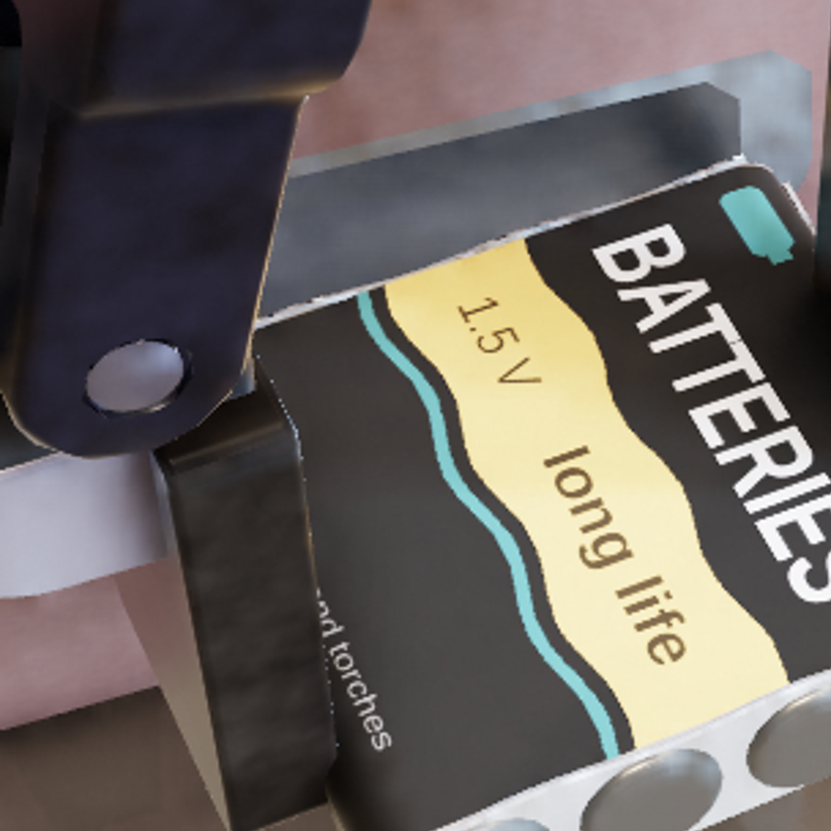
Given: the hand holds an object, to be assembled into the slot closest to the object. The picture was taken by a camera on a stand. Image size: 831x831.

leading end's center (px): [472, 298]
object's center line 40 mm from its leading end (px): [718, 736]
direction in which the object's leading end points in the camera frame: [-0.48, -0.70, 0.53]
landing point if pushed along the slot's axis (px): [429, 218]
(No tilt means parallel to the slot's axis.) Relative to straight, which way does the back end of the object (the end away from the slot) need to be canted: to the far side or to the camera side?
Camera side
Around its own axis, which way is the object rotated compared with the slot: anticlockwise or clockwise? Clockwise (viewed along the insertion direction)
anticlockwise
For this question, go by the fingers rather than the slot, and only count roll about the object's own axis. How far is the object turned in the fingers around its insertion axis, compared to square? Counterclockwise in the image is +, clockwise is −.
2°
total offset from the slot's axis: 0 mm
